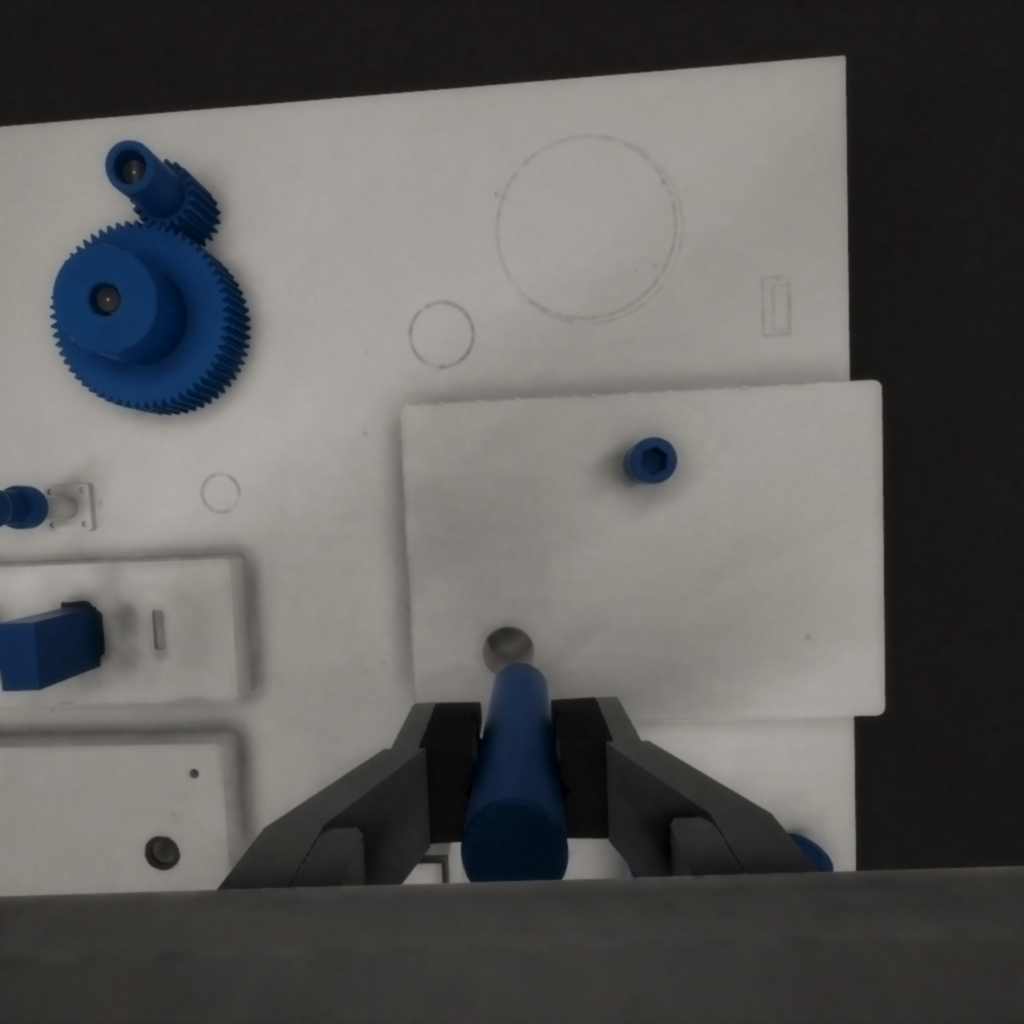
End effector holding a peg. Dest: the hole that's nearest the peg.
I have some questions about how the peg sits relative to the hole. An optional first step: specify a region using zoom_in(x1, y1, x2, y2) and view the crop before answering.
zoom_in(340, 530, 680, 870)
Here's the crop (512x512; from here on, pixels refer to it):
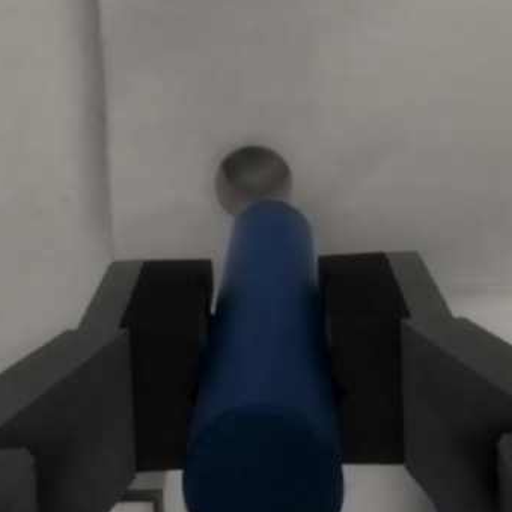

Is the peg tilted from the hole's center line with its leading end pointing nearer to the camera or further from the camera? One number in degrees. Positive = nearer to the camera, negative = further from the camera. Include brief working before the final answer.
Leading end at (271, 242)
30 mm back along its center line: (268, 348)
If it were straight, that would be at (268, 358)
The difference has a component of 9.9 px nearer to the camera
At about 7.26 px/mm, that's 9.9 / 7.26 = 1.4 mm
Its tail end leans asin(1.4 / 30) = 3° that way, so its leading end points further from the camera
So: -3

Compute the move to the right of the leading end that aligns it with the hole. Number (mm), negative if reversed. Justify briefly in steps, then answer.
Leading end at (271, 242), hole at (253, 184)
Gap along the axis ≈ 14.8 mm
Pushed straight in, it lands at (272, 206)
Its miss has a component of 19.7 px to the right
Scale that way ≈ 4.62 px/mm
Offset = 19.7 / 4.62 = 4.3 mm
So: -4.3

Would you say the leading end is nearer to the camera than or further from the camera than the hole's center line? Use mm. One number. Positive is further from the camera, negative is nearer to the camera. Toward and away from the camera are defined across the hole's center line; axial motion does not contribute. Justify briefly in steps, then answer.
Leading end at (271, 242), hole at (253, 184)
Gap along the axis ≈ 14.8 mm
Pushed straight in, it lands at (272, 206)
Its miss has a component of 20.1 px further from the camera
Scale that way ≈ 4.56 px/mm
Offset = 20.1 / 4.56 = 4.4 mm
So: 4.4

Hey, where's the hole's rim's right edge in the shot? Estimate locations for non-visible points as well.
(292, 187)

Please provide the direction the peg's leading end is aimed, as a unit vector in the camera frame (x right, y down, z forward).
[0.04, 0.01, 1.00]

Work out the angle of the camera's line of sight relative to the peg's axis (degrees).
25
